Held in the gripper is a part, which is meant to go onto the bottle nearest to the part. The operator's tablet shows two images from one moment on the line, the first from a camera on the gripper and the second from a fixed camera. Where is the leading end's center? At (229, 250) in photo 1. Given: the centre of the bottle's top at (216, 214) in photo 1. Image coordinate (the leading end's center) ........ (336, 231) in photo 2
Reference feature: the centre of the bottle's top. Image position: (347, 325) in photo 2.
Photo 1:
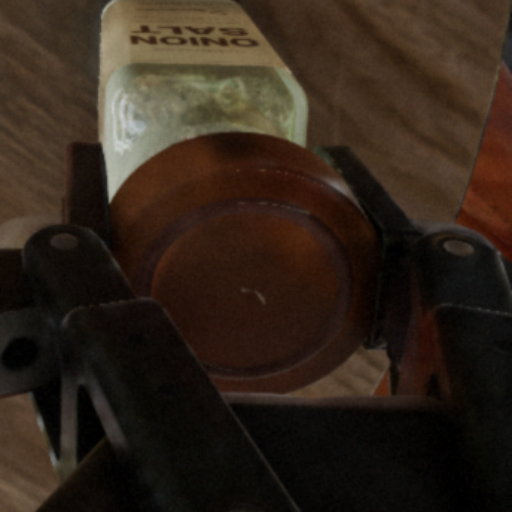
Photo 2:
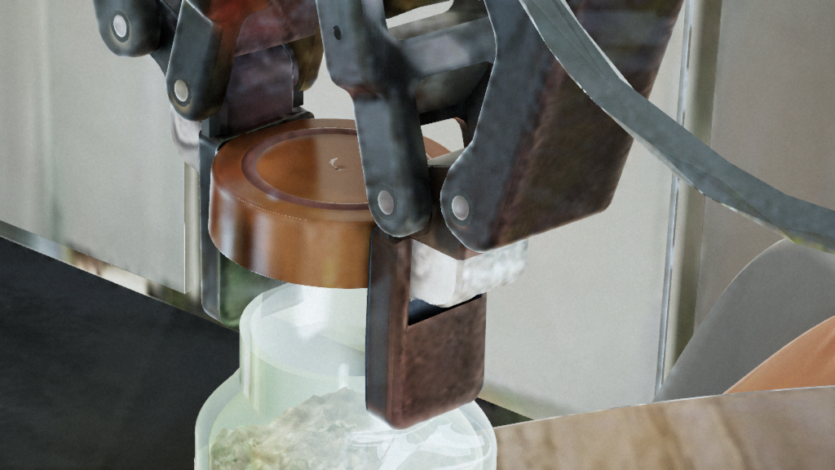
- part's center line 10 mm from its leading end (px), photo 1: (240, 284)
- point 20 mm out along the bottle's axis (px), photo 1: (232, 267)
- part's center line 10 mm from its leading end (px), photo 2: (339, 179)
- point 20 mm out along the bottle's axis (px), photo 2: (349, 226)
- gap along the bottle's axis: 20.6 mm
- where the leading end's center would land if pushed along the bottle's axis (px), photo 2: (334, 334)
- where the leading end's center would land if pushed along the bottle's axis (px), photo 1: (213, 197)
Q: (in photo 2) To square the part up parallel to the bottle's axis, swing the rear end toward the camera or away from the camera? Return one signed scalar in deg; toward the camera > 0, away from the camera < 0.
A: 3.5
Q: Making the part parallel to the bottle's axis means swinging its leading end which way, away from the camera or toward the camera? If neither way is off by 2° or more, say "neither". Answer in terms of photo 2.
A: away
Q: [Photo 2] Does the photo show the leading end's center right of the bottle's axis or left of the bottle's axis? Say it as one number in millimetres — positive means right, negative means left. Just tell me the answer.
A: -2.2
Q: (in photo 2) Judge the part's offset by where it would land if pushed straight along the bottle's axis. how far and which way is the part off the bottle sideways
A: 2.2 mm left
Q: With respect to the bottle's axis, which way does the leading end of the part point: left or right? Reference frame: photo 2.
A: left
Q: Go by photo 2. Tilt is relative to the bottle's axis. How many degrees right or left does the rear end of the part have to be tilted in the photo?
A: 1.9° left.
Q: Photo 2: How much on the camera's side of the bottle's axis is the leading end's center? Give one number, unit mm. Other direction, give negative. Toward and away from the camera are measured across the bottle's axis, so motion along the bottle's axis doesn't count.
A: 3.0
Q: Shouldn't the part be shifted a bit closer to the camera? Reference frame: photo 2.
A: No
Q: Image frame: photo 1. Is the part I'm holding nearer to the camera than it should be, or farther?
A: It's nearer than it should be.
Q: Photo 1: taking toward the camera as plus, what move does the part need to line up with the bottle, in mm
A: -3.7 mm
